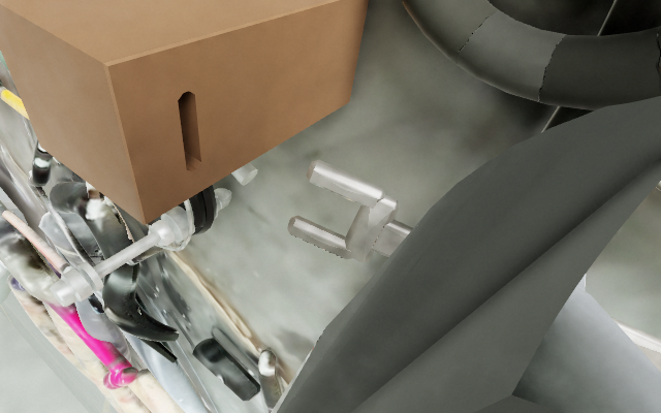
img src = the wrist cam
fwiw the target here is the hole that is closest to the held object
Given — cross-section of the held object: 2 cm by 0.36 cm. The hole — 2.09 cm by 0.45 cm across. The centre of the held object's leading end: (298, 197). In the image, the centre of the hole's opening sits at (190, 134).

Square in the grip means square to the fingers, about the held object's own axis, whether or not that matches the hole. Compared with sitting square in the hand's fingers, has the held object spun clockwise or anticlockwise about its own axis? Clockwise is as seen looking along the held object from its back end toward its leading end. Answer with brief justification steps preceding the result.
Across its leading end, its midline runs from (286, 230) to (312, 158)
Square in the fingers, that would run from (289, 225) to (309, 163)
So it's rolled about 11° clockwise
Final answer: clockwise
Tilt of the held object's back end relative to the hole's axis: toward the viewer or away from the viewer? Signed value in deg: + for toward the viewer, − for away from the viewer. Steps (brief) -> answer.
If it were straight, the held object would be seen about 65° from end-on
It's seen about 84° from end-on
Its back end leans 84 - 65 = 19° away from the viewer, so its leading end points toward the viewer
Final answer: -19
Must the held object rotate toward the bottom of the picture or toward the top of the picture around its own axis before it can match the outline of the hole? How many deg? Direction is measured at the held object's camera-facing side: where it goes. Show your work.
Across its leading end, its midline runs from (286, 230) to (312, 158)
Matched to the hole, that would run from (288, 226) to (310, 162)
So it's rolled about 8° toward the top of the picture
Final answer: down, 8°
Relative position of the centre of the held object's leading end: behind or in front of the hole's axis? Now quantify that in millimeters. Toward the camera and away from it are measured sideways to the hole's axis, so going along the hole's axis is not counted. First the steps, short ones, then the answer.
Leading end at (298, 197), hole at (190, 134)
Gap along the axis ≈ 30.2 mm
Pushed straight in, it lands at (198, 137)
Its miss has a component of 8.3 px away from the viewer
Scale that way ≈ 3.03 px/mm
Offset = 8.3 / 3.03 = 2.7 mm
Final answer: behind, 2.7 mm
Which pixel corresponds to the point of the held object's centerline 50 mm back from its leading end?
(518, 296)
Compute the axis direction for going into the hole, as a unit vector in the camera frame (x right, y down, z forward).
[-0.81, -0.48, 0.35]
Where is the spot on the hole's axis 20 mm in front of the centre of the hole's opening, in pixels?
(255, 173)
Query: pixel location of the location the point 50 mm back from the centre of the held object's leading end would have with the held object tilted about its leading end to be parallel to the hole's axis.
(533, 337)
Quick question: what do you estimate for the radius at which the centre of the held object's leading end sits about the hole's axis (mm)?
2.8 mm
